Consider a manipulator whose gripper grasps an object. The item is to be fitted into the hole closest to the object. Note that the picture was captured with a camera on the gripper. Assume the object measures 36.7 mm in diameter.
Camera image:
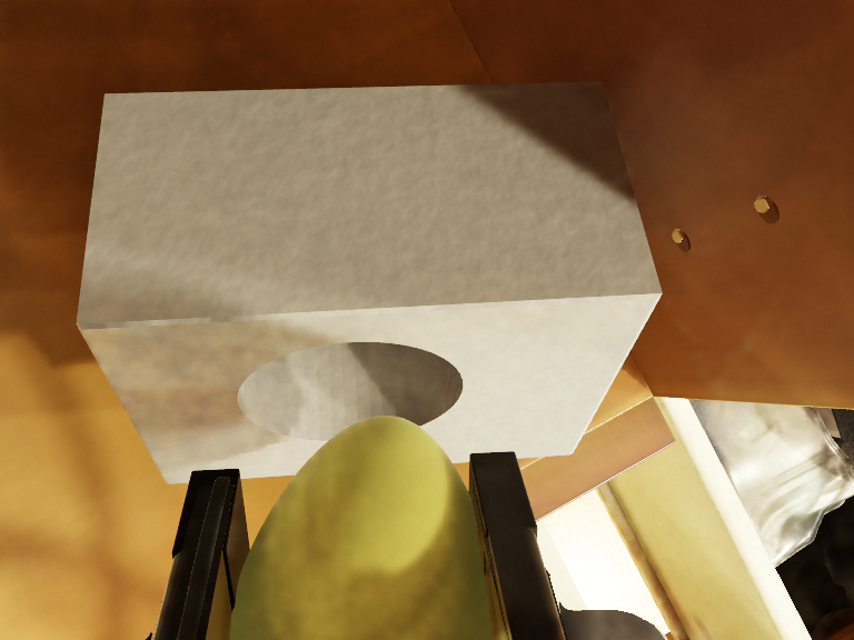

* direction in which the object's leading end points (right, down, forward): [0.09, -0.82, 0.56]
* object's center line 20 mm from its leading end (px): [376, 543]
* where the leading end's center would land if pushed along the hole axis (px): [387, 372]
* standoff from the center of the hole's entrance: 8.8 mm
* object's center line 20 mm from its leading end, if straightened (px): [402, 545]
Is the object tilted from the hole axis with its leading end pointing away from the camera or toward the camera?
away
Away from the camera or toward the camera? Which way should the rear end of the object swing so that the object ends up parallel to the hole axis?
away
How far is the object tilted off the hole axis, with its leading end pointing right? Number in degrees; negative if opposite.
11
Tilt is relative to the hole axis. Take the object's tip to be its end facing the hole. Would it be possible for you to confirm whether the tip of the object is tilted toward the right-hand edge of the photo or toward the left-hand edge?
It is tilted toward the right-hand edge.
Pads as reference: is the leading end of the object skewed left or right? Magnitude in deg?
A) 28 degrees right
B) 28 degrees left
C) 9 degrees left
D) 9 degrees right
D
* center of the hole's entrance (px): [352, 397]
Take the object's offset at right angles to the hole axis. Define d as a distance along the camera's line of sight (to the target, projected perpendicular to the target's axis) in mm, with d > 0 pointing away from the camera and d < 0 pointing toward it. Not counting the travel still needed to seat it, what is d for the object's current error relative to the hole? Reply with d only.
-8.2
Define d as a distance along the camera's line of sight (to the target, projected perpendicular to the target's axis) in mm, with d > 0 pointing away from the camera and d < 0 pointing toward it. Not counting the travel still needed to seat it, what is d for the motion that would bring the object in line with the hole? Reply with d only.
8.2
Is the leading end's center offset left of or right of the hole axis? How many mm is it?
6.2 mm right
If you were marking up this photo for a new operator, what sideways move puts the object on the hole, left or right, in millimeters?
Left, 6.2 mm
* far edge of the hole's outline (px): [357, 440]
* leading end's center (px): [391, 421]
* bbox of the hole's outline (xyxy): [237, 342, 463, 441]
